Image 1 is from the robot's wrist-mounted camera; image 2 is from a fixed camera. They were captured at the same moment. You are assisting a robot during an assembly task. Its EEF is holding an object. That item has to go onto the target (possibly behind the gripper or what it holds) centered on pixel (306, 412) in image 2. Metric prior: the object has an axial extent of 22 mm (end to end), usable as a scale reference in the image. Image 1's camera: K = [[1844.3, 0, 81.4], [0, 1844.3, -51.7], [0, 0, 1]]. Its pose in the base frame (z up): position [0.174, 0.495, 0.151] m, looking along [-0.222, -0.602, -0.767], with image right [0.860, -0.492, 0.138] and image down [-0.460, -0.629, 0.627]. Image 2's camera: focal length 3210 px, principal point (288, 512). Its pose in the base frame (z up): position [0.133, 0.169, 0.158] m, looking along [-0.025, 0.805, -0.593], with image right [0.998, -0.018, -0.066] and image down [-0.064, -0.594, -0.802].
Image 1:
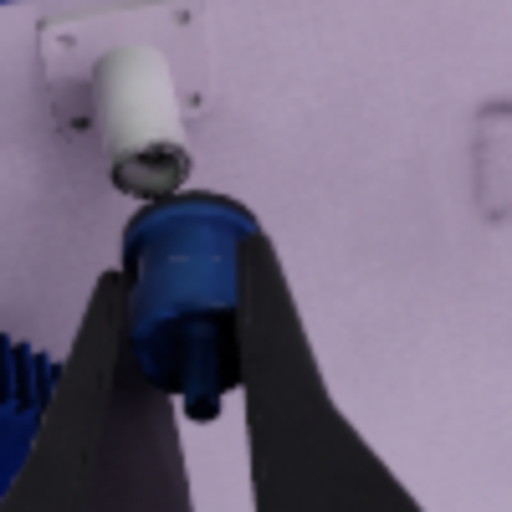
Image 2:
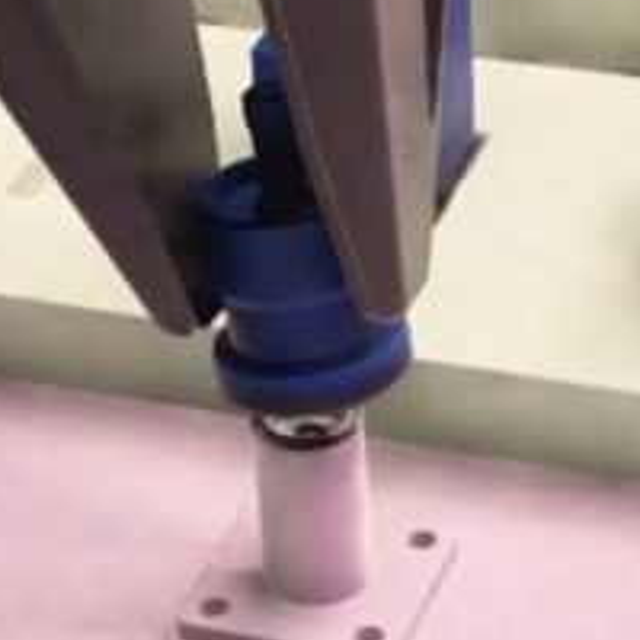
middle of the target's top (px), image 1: (152, 172)
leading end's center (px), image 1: (192, 239)
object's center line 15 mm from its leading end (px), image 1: (199, 353)
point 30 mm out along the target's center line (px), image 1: (208, 415)
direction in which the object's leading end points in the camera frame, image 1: [0.01, -0.58, 0.82]
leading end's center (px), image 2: (315, 372)
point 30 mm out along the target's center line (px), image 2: (279, 53)
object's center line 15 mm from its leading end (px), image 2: (282, 182)
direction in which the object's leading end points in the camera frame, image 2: [0.16, 0.86, 0.48]
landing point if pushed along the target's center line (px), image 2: (320, 446)
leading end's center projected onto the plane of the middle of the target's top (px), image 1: (180, 192)
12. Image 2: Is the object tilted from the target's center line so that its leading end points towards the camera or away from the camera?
towards
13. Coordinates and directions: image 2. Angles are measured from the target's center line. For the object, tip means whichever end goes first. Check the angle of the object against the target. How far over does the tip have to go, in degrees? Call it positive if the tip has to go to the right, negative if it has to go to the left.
-5°
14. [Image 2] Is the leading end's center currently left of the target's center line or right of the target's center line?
right
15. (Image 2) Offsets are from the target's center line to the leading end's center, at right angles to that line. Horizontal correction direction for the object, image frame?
left
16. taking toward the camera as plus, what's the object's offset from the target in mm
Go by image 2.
+4.5 mm
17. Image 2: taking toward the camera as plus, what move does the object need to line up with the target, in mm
-4.5 mm
